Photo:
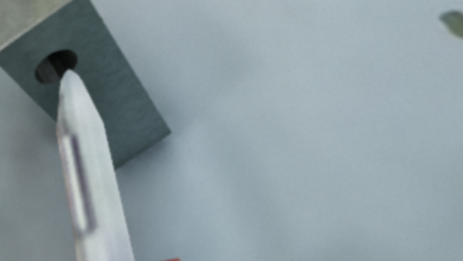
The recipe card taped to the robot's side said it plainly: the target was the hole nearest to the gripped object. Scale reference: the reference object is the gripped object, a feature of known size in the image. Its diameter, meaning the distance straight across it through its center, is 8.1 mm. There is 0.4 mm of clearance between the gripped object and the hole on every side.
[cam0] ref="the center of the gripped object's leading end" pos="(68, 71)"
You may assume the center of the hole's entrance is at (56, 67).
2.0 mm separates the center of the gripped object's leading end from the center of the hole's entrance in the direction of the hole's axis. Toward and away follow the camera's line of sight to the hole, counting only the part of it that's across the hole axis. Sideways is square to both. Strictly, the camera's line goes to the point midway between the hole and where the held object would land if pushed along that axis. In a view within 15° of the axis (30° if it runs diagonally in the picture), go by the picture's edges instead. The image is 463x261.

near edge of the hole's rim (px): (48, 55)
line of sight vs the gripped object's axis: 48°
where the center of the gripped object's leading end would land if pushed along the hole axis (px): (64, 63)
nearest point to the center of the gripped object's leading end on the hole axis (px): (60, 74)

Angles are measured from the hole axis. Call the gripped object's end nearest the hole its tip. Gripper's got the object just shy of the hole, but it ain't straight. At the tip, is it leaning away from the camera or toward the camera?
Away

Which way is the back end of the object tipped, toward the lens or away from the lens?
Toward the lens

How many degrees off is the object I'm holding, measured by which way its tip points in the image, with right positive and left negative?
16°

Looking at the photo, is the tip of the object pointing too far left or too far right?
It's pointing too far right.

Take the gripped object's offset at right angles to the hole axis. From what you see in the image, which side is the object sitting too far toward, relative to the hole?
The right
